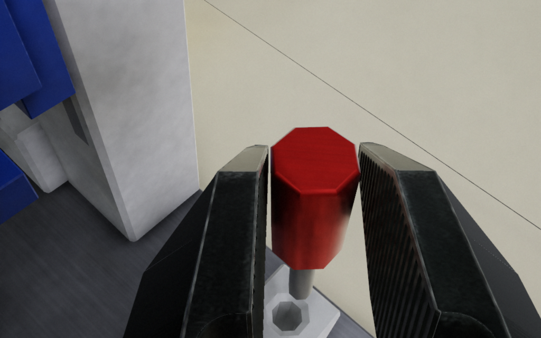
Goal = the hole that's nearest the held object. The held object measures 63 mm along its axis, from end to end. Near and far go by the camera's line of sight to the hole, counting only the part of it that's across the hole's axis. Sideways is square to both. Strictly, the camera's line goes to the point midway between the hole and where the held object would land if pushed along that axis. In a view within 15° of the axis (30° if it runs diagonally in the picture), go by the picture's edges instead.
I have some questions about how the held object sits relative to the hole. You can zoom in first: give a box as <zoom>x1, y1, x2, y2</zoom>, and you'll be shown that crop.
<zoom>220, 208, 350, 338</zoom>
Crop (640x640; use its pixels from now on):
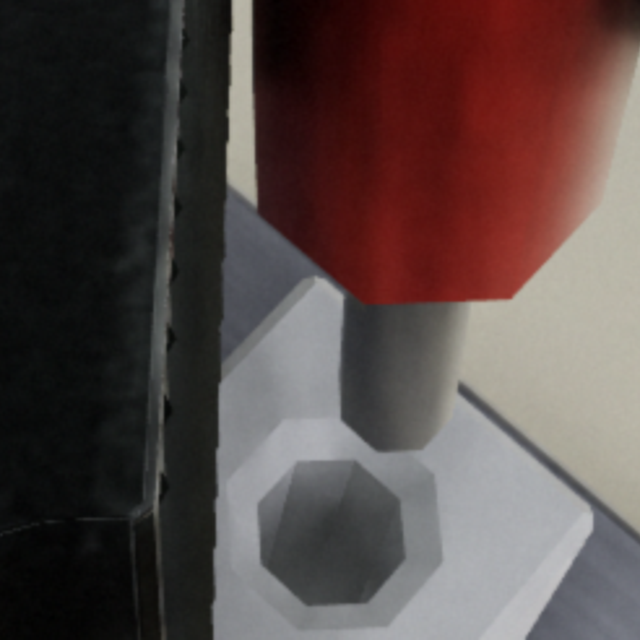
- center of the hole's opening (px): (334, 520)

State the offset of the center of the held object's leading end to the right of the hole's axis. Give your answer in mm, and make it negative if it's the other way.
1.4
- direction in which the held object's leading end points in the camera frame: [0.01, 0.59, 0.81]
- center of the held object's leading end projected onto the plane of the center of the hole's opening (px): (358, 522)

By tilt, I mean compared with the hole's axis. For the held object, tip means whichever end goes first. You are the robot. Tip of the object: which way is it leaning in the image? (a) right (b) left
a

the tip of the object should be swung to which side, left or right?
left
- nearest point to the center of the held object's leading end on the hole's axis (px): (364, 429)
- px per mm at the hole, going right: 16.4
